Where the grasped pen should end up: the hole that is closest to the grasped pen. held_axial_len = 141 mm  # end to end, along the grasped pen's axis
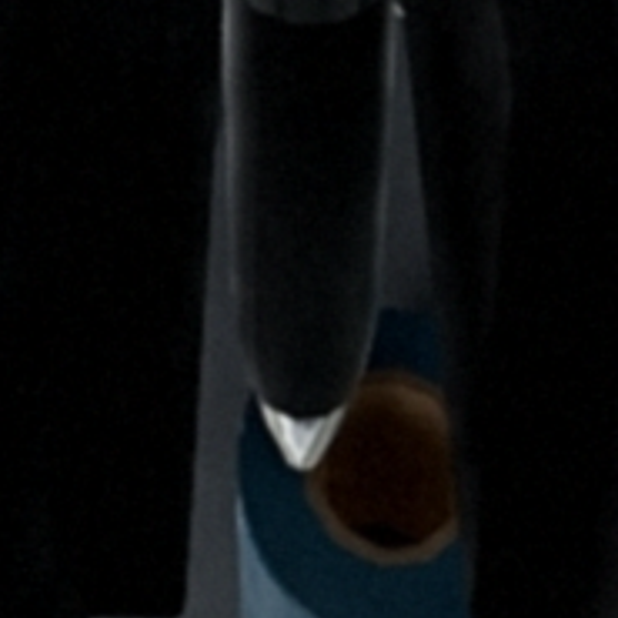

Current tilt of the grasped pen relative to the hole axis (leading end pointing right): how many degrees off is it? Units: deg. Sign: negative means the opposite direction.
1
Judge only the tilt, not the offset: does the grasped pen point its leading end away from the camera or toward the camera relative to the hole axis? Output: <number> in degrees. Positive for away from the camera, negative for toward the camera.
-4
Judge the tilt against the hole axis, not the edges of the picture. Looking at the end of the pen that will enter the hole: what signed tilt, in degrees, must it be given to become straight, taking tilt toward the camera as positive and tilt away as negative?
-4°
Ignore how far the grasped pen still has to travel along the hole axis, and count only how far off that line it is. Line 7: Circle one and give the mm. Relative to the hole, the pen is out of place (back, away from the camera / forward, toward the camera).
Forward, toward the camera, 1.0 mm
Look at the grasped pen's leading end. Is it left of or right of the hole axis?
Left
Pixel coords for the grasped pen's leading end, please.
(302, 456)
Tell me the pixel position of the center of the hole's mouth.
(390, 461)
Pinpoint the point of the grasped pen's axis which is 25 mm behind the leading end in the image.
(305, 273)
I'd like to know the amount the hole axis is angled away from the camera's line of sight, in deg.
22 degrees
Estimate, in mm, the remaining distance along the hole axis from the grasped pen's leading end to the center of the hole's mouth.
1.6 mm
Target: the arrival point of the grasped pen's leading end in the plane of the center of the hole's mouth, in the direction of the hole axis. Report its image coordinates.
(302, 464)
